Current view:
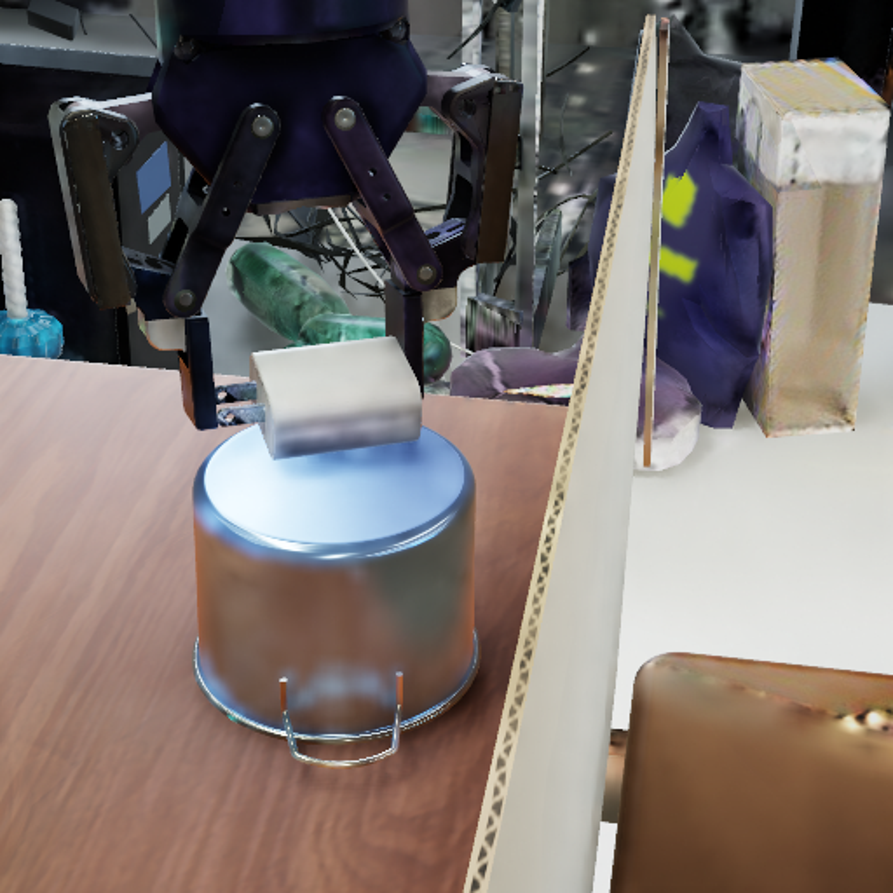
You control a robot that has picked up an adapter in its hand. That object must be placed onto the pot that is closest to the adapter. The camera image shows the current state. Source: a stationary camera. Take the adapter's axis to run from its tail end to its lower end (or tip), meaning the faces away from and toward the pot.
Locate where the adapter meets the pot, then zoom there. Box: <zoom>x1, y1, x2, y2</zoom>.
<zoom>30, 310, 480, 760</zoom>
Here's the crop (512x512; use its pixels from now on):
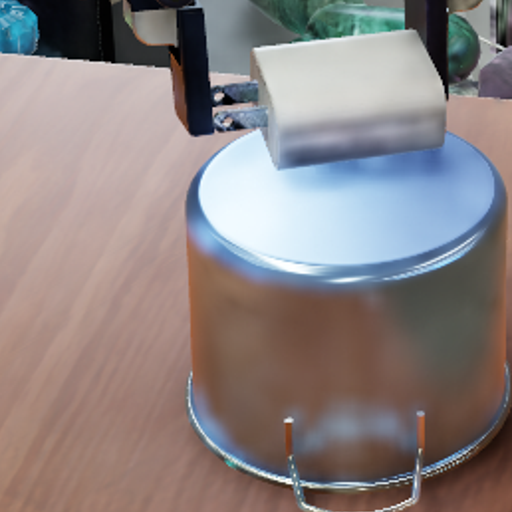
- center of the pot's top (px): (349, 183)
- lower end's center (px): (346, 132)
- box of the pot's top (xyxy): [194, 110, 501, 266]
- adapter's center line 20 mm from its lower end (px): (347, 73)
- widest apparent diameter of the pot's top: 308 px
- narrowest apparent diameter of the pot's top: 156 px
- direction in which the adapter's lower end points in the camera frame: [-0.04, 0.81, 0.58]
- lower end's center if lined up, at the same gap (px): (349, 166)
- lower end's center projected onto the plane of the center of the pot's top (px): (346, 149)
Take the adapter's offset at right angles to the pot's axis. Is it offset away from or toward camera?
Away
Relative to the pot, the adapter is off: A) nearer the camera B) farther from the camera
B
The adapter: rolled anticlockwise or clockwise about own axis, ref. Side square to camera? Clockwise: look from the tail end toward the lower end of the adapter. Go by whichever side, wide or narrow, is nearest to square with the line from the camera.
anticlockwise
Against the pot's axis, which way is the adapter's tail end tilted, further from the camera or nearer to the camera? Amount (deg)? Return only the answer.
nearer, 6.3 deg
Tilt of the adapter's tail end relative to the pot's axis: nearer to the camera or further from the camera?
nearer
